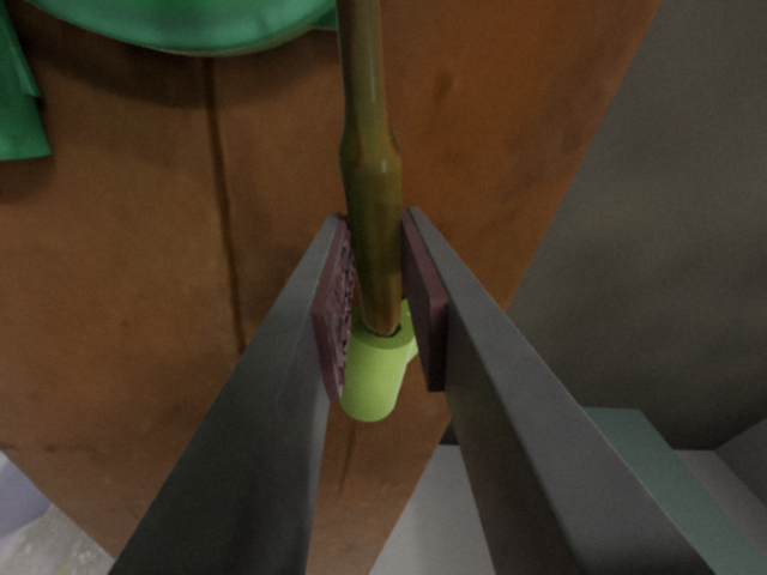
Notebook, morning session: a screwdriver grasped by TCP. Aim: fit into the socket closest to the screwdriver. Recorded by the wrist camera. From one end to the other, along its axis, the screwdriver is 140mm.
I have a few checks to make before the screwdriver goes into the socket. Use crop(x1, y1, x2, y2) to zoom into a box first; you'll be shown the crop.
crop(290, 180, 480, 370)
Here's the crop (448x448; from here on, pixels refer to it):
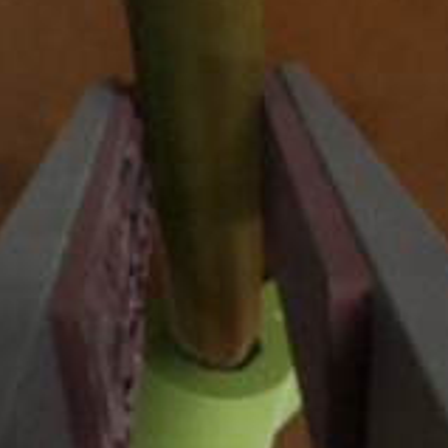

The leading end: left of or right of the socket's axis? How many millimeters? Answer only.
1.0 mm right

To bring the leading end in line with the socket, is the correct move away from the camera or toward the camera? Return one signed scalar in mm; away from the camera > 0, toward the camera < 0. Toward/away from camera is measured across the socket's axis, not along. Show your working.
Leading end at (219, 352), socket at (216, 338)
Gap along the axis ≈ 1.2 mm
Pushed straight in, it lands at (218, 357)
Its miss has a component of 18.0 px toward the camera
Scale that way ≈ 3.83 px/mm
Offset = 18.0 / 3.83 = 4.7 mm
So: 4.7

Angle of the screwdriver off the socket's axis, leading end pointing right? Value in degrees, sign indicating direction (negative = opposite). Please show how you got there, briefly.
Leading end at (219, 352)
50 mm back along its center line: (199, 101)
If it were straight, that would be at (277, 79)
The difference has a component of 69.8 px left
At about 7.77 px/mm, that's 69.8 / 7.77 = 9.0 mm
Its rear end leans asin(9.0 / 50) = 10° that way, so its leading end points right
So: 10

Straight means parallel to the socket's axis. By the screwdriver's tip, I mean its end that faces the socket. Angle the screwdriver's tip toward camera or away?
toward

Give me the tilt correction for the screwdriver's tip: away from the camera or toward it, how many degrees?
Toward the camera, 10°

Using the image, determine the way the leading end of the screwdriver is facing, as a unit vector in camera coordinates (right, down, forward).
[0.05, 0.72, 0.69]

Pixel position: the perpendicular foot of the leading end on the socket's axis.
(217, 333)
